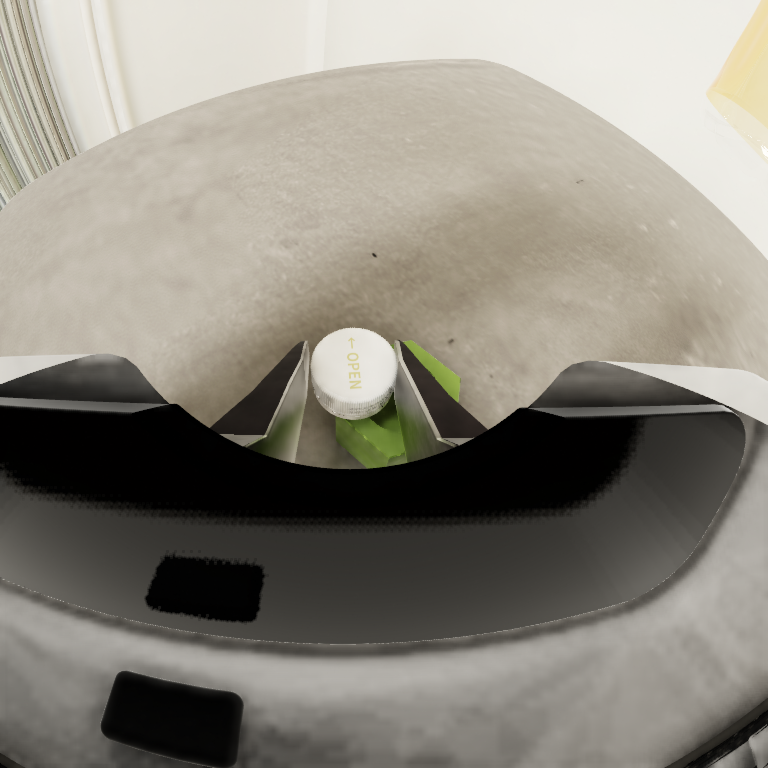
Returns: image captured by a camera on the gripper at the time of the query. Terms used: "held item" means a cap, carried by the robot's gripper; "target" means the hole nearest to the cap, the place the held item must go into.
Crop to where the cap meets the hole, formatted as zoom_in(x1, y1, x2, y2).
zoom_in(160, 220, 490, 550)
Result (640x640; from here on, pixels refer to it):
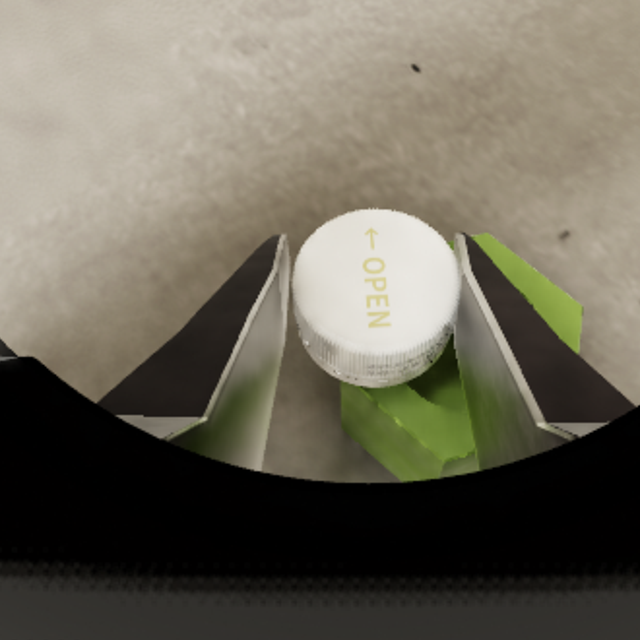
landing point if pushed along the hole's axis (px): (374, 320)
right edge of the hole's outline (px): (545, 353)
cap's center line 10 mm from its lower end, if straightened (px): (376, 289)
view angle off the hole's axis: 28°
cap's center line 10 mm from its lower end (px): (376, 290)
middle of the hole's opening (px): (468, 337)
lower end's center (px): (374, 315)
